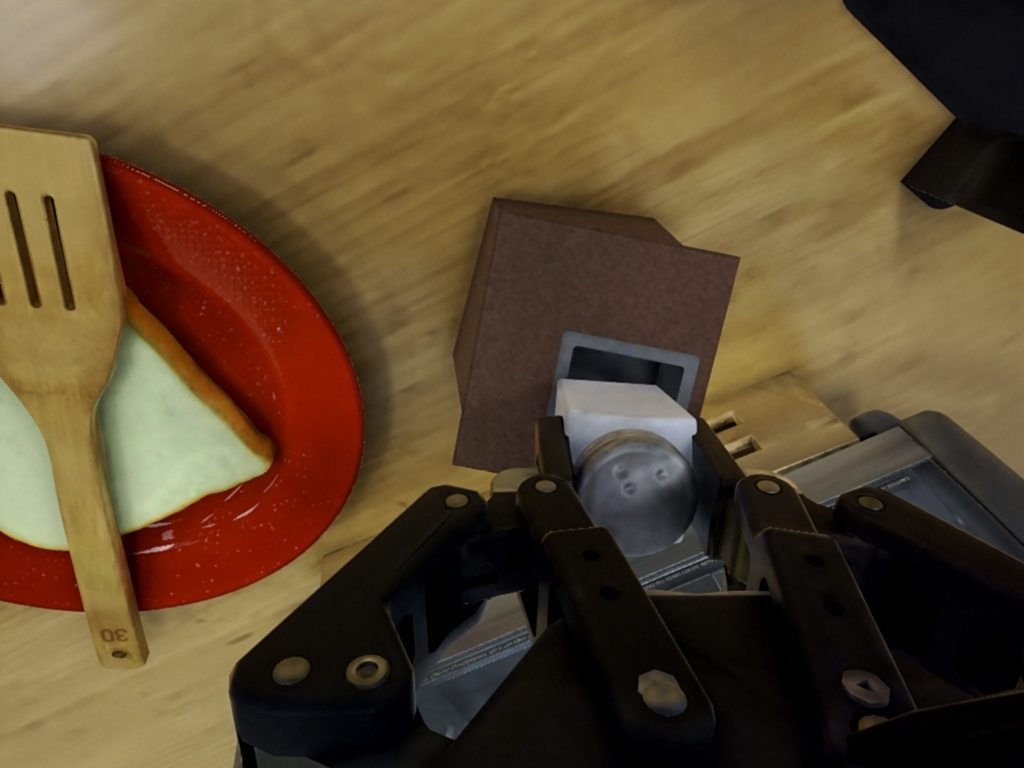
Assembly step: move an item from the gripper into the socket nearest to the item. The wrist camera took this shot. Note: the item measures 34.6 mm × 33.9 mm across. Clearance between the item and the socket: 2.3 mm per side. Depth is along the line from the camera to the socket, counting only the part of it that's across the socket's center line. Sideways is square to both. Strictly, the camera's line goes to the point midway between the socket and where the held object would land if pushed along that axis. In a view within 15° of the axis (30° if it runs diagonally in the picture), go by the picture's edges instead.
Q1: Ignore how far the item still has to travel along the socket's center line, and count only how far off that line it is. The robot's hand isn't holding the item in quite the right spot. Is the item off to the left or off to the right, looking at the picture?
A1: It's off to the left.
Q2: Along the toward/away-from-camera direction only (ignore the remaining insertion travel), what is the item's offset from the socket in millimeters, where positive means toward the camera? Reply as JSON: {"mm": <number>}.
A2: {"mm": -3.1}
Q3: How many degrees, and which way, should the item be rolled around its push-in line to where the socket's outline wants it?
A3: 7° clockwise.
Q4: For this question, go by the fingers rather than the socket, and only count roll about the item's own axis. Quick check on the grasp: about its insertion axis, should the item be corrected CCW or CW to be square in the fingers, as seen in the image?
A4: CCW
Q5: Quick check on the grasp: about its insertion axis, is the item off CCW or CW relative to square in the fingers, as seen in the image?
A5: CW
